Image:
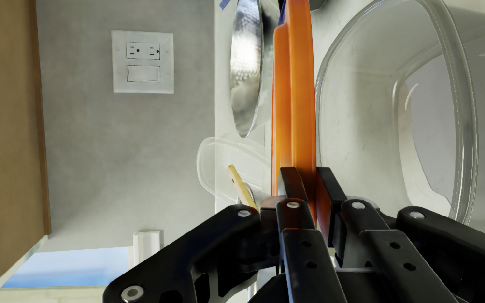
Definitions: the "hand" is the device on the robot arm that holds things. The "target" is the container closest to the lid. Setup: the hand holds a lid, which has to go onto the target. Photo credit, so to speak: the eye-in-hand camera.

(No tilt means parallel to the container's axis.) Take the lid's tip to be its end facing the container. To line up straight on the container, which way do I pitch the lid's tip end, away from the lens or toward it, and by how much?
Away from the lens, 16°
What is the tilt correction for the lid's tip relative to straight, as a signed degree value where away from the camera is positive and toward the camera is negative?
+16°
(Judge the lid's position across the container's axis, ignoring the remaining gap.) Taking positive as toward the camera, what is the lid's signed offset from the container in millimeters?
-15.6 mm
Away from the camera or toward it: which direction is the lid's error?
Away from the camera.
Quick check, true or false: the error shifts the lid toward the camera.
False
